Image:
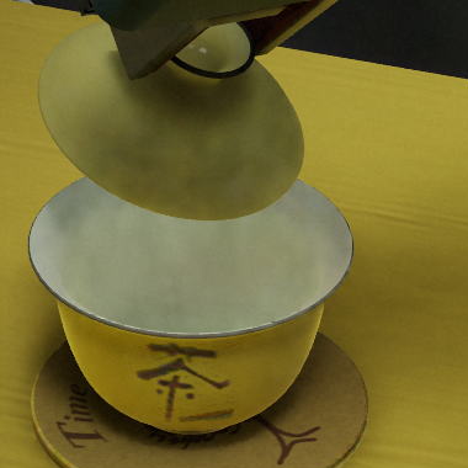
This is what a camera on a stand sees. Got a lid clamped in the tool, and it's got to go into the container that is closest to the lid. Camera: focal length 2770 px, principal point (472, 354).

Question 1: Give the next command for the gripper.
Tilt the lid's tail end 16.3° left and 12.4° away from the camera, pivoting on its leading end. Shift the lid 6 mm right and 3 mm towards the camera. Then guide it straight in.
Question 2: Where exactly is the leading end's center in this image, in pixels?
(172, 119)
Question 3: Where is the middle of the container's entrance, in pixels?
(191, 241)
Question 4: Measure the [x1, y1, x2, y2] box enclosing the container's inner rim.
[35, 159, 346, 331]
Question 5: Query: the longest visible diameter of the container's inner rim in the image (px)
311 px
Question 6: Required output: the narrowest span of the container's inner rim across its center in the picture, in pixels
172 px
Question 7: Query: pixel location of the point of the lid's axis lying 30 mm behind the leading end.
(204, 41)
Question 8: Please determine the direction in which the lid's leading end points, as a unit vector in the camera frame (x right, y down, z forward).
[-0.36, 0.63, 0.69]
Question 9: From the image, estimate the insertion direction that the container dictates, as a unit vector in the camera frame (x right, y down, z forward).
[-0.07, 0.81, 0.59]
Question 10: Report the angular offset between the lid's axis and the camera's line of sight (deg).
48.3°
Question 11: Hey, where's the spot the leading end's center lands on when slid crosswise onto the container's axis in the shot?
(192, 125)
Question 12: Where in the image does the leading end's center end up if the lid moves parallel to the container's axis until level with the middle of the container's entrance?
(171, 235)
